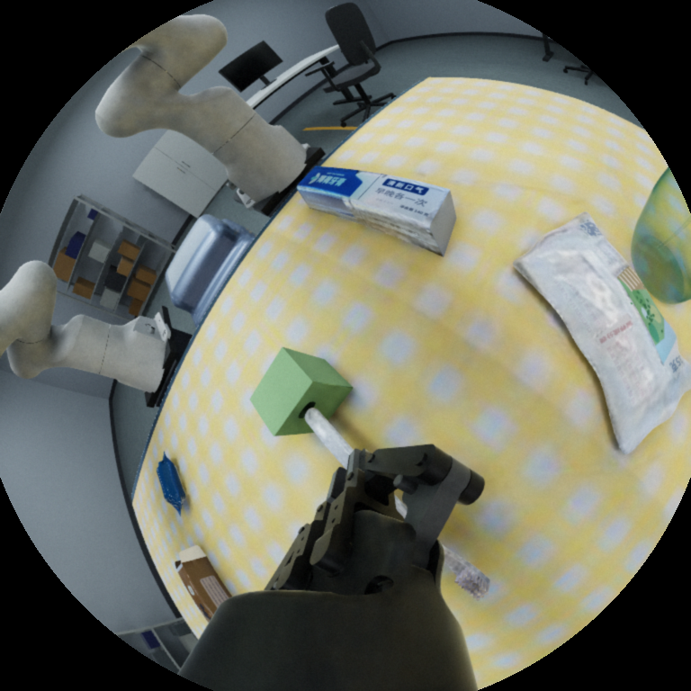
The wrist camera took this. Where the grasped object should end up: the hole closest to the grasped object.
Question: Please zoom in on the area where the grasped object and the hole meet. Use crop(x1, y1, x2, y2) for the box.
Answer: crop(260, 370, 360, 470)
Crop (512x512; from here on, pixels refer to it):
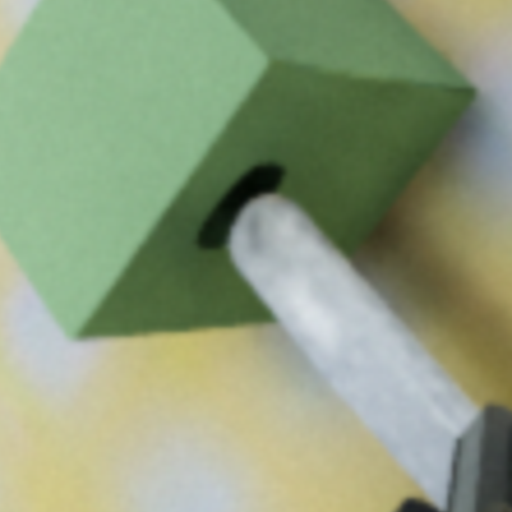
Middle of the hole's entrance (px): [240, 207]
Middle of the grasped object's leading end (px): [246, 209]
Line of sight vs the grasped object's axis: 59°
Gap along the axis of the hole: 0.0010 m
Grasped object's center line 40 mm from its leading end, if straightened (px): [401, 390]
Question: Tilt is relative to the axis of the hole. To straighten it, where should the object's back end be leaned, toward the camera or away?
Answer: It should be leaned away from the camera.
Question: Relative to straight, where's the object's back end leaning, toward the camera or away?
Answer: It's leaning toward the camera.
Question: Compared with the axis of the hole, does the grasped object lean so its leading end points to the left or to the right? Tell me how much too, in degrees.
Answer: Right, 1°
